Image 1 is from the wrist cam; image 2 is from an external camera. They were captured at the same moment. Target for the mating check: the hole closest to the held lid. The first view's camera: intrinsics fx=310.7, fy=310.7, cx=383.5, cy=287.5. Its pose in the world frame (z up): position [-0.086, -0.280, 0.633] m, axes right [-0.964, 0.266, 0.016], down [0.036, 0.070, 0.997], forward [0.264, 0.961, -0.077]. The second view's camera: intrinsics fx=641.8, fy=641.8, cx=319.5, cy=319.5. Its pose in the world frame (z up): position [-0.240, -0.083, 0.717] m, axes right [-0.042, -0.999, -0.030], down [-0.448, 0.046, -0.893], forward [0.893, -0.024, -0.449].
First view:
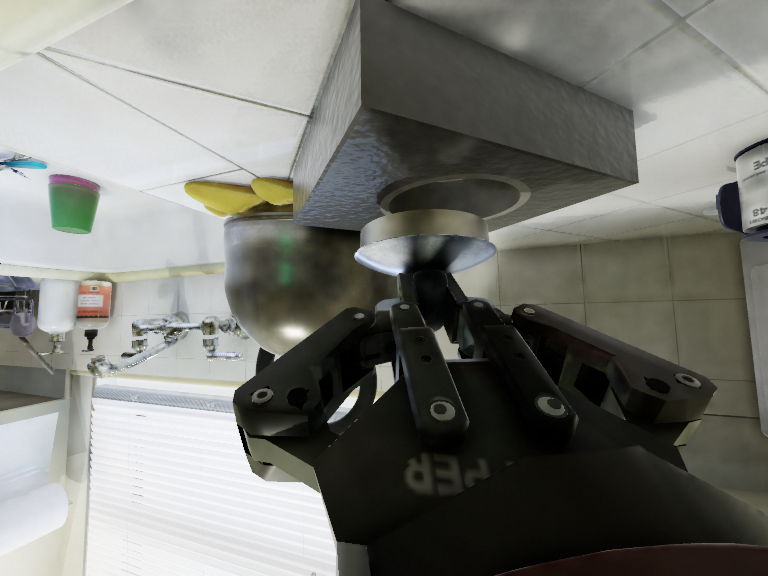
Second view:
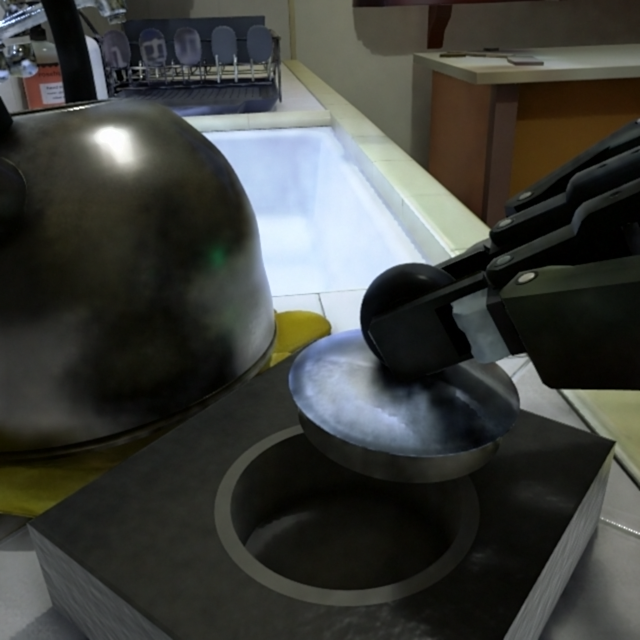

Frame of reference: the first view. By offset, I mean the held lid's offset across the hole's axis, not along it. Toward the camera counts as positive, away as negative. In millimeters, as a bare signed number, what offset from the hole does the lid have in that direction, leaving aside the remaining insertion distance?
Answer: 17.9
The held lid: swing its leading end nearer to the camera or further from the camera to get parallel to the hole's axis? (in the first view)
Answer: Nearer
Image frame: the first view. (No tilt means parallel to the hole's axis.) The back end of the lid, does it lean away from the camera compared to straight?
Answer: No
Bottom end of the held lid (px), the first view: [422, 234]
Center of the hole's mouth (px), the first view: [451, 205]
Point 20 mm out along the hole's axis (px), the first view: [452, 238]
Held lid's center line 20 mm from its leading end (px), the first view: [423, 270]
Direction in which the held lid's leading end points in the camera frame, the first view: [-0.01, -0.99, 0.16]
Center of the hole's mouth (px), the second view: [345, 495]
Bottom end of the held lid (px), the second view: [398, 413]
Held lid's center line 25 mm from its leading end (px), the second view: [407, 349]
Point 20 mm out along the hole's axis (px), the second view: [344, 446]
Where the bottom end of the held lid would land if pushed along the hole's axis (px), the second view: [397, 462]
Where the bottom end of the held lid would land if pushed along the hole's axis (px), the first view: [421, 197]
